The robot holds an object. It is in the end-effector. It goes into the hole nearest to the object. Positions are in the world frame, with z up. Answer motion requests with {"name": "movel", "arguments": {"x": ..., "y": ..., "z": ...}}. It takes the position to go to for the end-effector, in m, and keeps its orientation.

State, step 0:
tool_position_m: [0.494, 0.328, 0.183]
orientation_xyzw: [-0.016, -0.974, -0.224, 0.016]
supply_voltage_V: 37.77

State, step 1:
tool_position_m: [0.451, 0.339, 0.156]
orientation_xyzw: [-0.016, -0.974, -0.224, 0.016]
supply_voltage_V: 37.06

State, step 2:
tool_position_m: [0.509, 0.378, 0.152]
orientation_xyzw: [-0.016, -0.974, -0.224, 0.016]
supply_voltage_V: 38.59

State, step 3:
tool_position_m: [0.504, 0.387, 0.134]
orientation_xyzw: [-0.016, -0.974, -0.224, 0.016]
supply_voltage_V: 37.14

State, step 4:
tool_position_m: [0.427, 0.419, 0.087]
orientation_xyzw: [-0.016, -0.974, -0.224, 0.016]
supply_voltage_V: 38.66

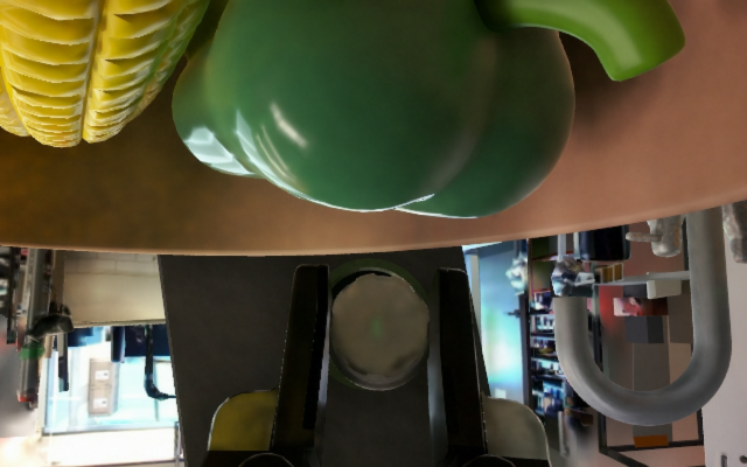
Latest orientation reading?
[-0.016, -0.974, -0.224, 0.016]
